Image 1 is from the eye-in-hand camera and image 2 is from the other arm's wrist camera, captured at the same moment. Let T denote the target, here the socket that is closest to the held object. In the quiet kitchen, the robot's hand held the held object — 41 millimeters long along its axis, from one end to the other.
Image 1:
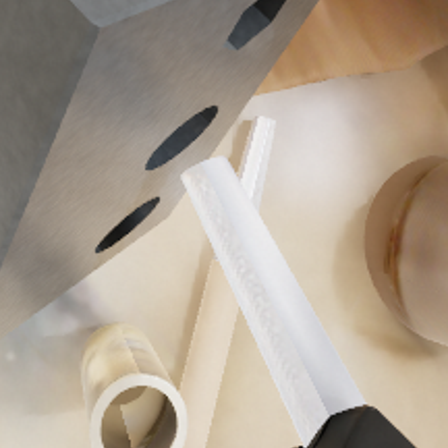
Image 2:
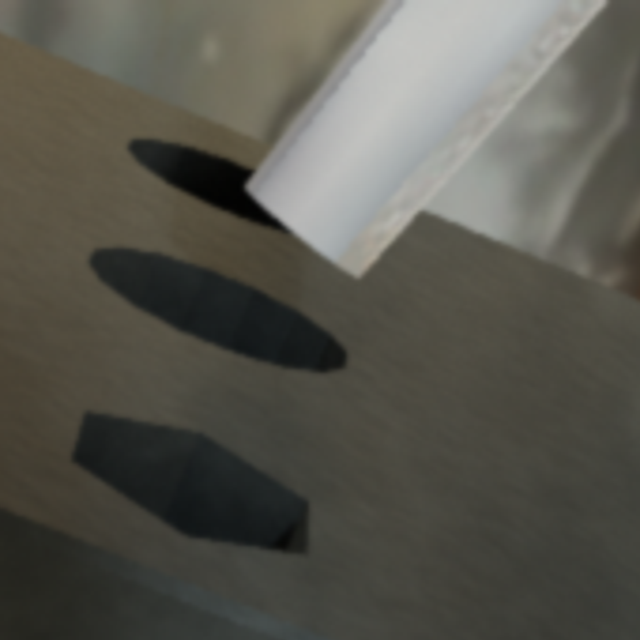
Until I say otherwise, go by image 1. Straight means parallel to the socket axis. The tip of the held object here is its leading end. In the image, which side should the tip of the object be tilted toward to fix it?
Left
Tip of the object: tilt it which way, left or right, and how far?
15° to the left
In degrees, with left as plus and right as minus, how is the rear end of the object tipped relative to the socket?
+15°
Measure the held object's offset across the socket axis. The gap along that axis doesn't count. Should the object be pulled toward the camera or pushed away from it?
pushed
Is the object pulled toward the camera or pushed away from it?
pulled
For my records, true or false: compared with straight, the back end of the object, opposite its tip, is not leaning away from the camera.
True
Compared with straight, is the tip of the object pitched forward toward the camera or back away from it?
The tip is pitched back away from the camera.
